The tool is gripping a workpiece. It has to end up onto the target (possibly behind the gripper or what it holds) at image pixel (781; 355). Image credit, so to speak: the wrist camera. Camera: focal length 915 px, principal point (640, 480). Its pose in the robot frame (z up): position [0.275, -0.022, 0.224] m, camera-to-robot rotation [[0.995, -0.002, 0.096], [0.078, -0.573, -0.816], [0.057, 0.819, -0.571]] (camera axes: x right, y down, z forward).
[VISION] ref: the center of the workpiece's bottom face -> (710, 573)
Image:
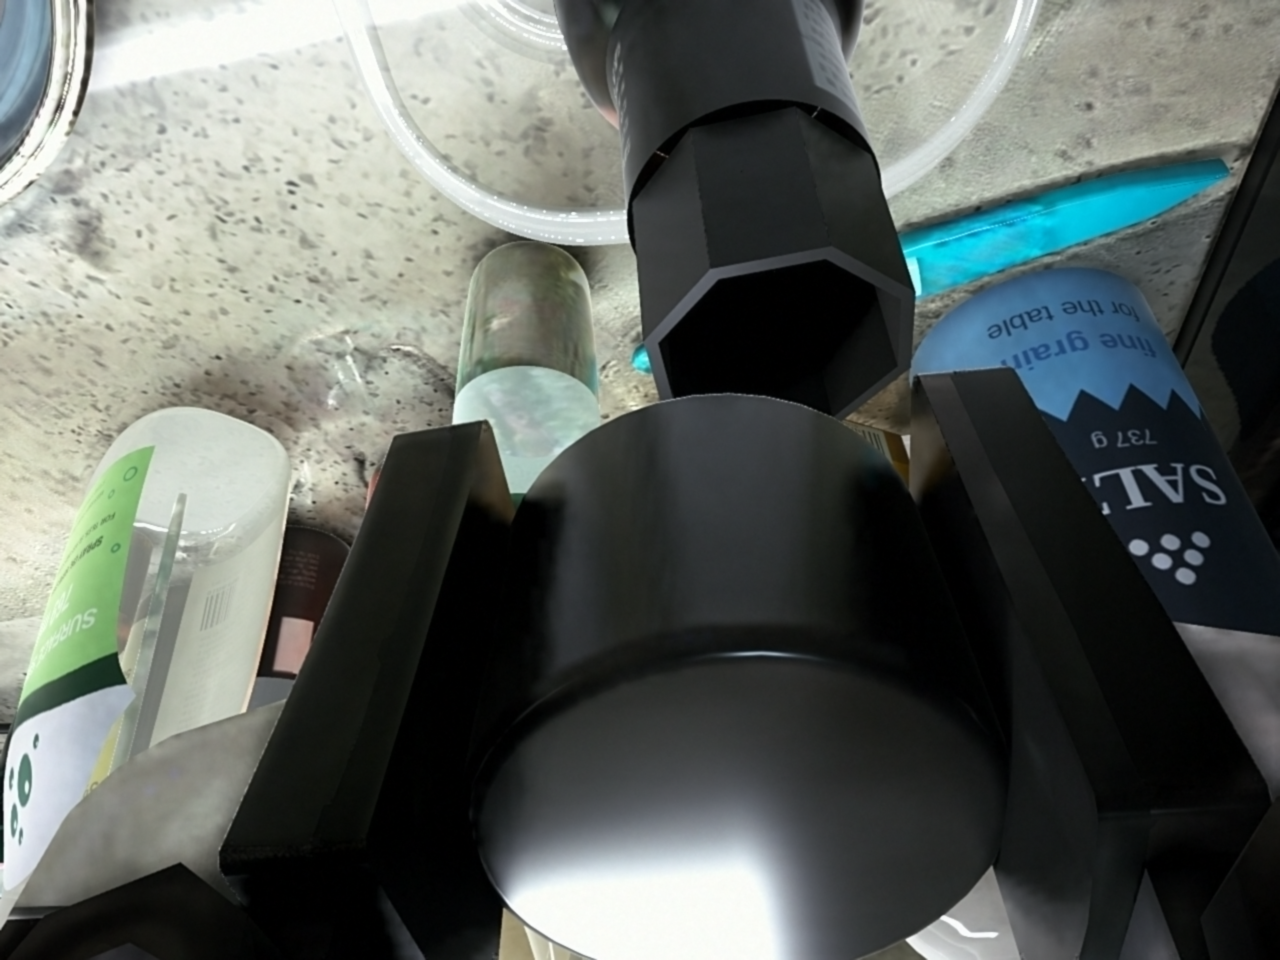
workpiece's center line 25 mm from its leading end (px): (729, 837)
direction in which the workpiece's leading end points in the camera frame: [0.02, -0.55, 0.84]
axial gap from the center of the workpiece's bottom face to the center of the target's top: 27.6 mm
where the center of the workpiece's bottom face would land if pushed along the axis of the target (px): (682, 331)
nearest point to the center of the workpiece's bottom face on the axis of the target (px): (827, 590)
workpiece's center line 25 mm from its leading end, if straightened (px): (747, 899)

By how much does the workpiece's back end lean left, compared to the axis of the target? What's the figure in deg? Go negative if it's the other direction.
0

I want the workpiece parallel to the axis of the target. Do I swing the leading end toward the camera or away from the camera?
toward

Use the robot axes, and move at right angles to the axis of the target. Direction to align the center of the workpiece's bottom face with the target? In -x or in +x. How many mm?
+x, 10.8 mm

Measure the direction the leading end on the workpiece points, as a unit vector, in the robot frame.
[0.10, -0.36, -0.93]

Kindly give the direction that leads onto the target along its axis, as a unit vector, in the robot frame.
[0.00, 0.00, -1.00]

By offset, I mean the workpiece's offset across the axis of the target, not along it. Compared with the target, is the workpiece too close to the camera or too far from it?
Too close

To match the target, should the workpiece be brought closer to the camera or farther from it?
Farther
